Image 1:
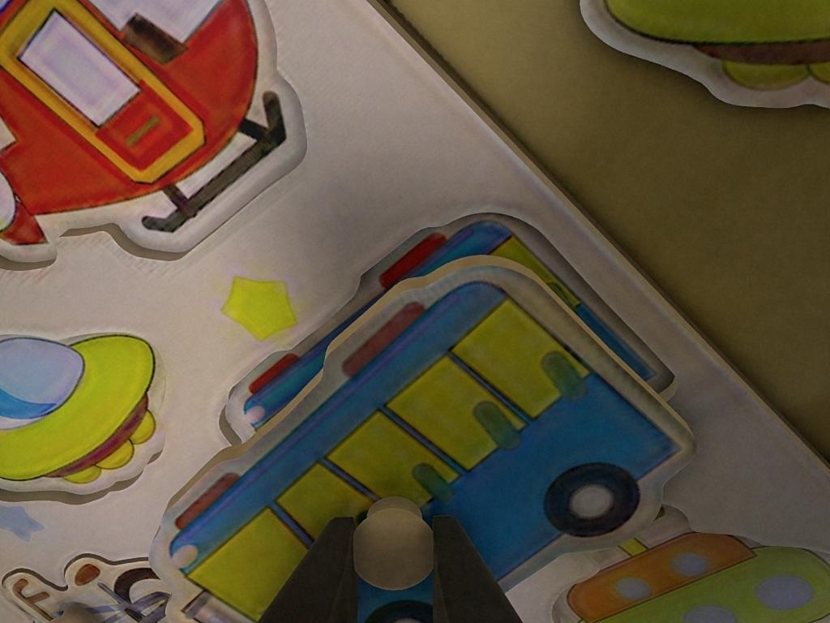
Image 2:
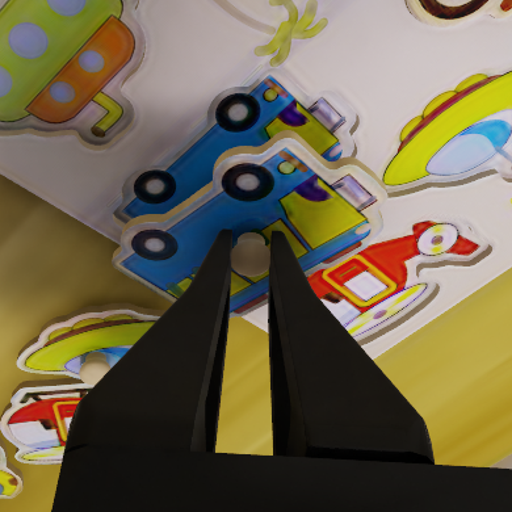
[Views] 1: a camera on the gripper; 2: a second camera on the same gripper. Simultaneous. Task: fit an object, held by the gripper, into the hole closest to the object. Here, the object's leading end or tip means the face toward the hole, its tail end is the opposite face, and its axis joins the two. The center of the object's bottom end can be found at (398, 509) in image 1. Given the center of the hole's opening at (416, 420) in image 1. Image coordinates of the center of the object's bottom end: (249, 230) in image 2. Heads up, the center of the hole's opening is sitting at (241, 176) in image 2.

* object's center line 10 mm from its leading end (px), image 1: (397, 558)
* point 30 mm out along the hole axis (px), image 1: (381, 556)
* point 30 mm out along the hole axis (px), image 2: (258, 236)
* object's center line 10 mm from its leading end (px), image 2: (249, 256)
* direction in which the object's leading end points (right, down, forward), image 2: [0.04, -0.65, 0.76]
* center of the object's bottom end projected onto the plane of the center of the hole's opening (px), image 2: (237, 184)
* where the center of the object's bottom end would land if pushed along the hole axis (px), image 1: (423, 408)

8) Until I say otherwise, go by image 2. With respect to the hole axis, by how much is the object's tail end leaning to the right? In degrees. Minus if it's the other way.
-11

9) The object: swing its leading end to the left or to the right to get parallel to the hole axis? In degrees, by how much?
11° left

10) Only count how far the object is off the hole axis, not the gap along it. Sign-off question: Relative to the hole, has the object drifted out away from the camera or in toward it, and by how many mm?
Out away from the camera, 2.6 mm

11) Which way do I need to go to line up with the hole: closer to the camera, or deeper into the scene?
Closer to the camera.

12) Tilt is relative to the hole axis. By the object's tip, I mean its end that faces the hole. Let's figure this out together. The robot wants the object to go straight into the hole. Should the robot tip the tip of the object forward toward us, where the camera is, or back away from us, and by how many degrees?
Back away from us, 4 degrees.

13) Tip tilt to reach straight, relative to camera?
4° away from the camera.

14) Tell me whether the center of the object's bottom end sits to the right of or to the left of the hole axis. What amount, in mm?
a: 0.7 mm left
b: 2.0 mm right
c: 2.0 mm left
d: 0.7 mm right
c

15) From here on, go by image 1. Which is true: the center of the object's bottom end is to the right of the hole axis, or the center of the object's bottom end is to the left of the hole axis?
right

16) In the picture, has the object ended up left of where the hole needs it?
No
